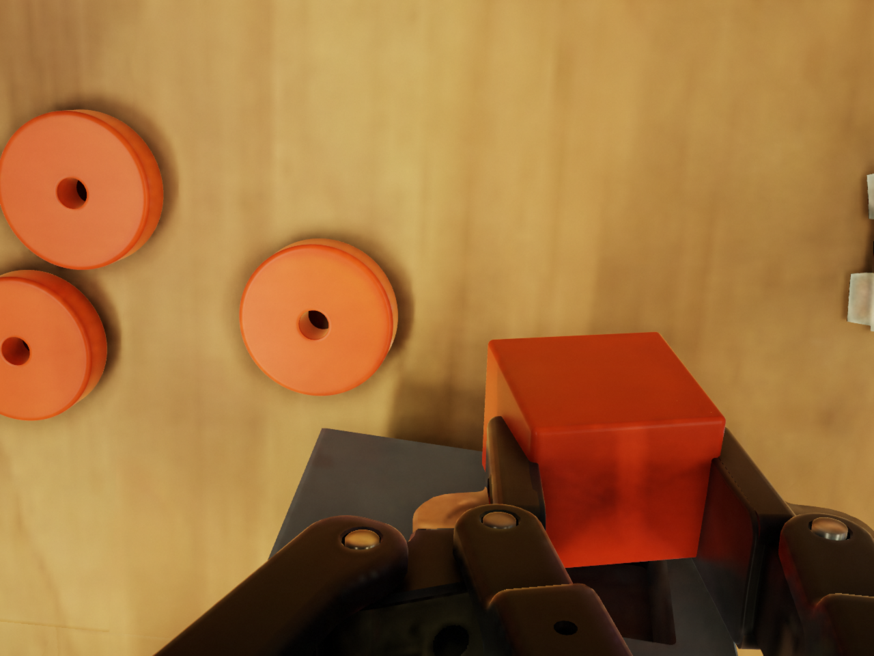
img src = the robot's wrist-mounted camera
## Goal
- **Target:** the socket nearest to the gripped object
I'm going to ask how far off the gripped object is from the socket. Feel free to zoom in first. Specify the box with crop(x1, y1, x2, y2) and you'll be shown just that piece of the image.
crop(350, 206, 800, 656)
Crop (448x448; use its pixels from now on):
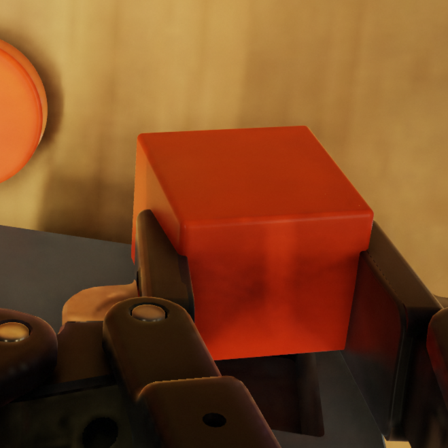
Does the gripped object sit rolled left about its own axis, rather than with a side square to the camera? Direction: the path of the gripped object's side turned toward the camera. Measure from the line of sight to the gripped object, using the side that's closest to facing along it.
no
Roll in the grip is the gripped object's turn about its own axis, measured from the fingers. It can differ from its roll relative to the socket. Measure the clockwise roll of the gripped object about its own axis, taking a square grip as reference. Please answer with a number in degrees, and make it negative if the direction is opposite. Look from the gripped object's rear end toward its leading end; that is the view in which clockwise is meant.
-9
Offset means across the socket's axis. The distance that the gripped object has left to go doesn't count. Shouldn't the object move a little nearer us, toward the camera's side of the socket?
Yes
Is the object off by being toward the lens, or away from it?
Away from the lens, 4.0 mm.
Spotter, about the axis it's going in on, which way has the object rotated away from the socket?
Counterclockwise
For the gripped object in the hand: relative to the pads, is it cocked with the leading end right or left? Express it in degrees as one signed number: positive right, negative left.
0
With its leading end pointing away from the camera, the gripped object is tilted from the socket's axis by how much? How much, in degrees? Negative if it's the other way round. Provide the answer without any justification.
-1
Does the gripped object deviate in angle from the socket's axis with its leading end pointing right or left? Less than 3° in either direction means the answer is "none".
right
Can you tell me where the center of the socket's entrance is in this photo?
[222, 351]
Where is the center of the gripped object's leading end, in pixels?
[234, 300]
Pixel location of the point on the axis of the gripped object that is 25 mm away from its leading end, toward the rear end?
[248, 184]
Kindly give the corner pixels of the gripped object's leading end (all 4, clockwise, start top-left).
[130, 256], [290, 246], [356, 351], [167, 367]
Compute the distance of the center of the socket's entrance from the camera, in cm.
18.0 cm
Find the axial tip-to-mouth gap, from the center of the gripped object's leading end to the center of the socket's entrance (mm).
9.3 mm
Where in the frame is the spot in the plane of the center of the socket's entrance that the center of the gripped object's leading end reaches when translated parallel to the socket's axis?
[226, 338]
